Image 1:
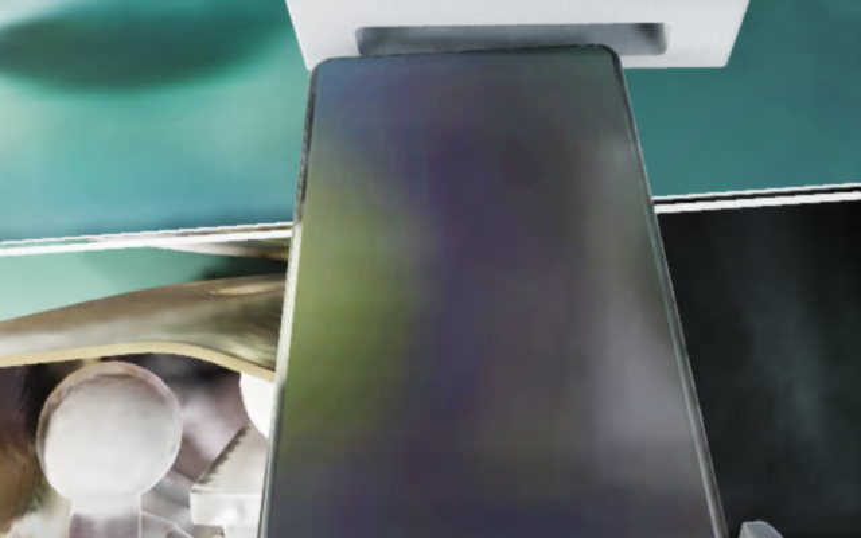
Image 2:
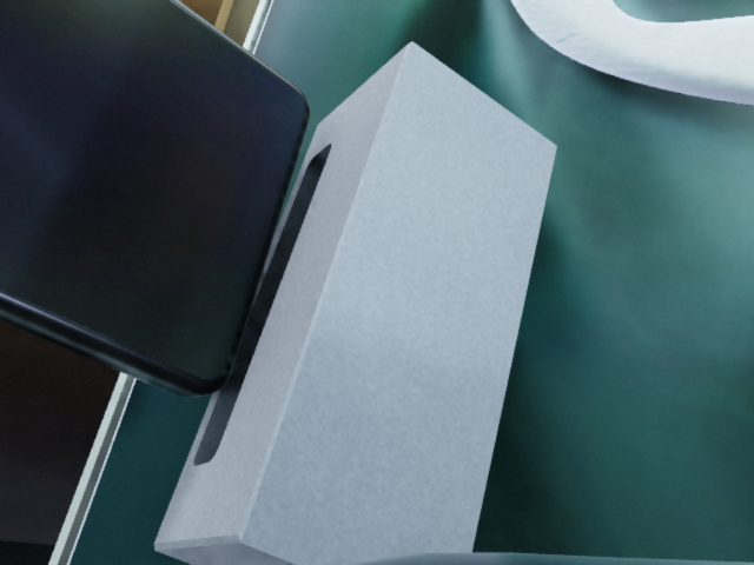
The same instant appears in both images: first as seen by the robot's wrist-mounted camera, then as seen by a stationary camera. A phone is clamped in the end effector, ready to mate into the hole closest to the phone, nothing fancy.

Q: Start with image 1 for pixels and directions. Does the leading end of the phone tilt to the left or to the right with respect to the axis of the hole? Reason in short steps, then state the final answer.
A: Leading end at x=463, y=62
50 mm back along its center line: x=472, y=228
If it were straight, that would be at x=455, y=251
The difference has a component of 17.3 px to the right
At about 4.94 px/mm, that's 17.3 / 4.94 = 3.5 mm
Its rear end leans asin(3.5 / 50) = 4° that way, so its leading end points to the left
Answer: left
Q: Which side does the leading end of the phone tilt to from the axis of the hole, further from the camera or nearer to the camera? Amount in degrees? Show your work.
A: Leading end at x=463, y=62
50 mm back along its center line: x=472, y=228
If it were straight, that would be at x=455, y=251
The difference has a component of 19.9 px nearer to the camera
At about 2.37 px/mm, that's 19.9 / 2.37 = 8.4 mm
Its rear end leans asin(8.4 / 50) = 10° that way, so its leading end points further from the camera
Answer: further, 10°
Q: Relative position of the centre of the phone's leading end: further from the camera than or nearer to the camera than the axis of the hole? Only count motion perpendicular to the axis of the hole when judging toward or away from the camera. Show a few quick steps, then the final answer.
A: Image 1: leading end at x=463, y=62, hole at x=510, y=41
Image 2: leading end at x=263, y=243, hole at x=268, y=291
Let g be the gap along the axis, d the offset away from image 1's camera, and s the offset to the right in image 1
s ≈ -10.7 mm
In image 1 it looks 4.8 mm out along the axis: 0.74 g + 0.67 d + 0.02 s = 4.8
In image 2 it looks 5.4 mm out along the axis: 0.96 g + 0.25 d - 0.11 s = 5.4
Solving: g = 3.4 mm, d = 3.7 mm
Answer: further
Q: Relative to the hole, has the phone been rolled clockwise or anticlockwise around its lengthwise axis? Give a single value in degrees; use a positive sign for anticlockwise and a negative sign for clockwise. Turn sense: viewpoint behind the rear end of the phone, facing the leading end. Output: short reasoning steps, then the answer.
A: Across its leading end, its midline runs from x=322, y=70 to x=606, y=55
Matched to the hole, that would run from x=322, y=72 to x=606, y=53
So it's rolled about 1° clockwise
Answer: -1
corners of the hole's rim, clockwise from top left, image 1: x=352, y=26, x=673, y=22, x=665, y=55, x=360, y=58
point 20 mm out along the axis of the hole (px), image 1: x=509, y=111
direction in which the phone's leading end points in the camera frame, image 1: [-0.01, -0.80, 0.59]
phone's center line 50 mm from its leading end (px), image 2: x=33, y=108
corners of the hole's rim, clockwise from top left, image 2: x=309, y=160, x=334, y=140, x=213, y=460, x=190, y=467
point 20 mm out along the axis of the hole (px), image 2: x=176, y=242
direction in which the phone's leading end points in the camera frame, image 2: [0.72, 0.44, 0.54]
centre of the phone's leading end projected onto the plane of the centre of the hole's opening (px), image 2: x=277, y=251
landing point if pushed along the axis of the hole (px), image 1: x=464, y=51
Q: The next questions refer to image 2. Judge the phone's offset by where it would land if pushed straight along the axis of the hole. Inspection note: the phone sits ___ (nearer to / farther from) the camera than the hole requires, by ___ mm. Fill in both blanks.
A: Farther from, 8.0 mm
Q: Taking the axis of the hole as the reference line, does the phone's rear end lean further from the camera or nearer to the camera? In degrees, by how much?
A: nearer, 10°
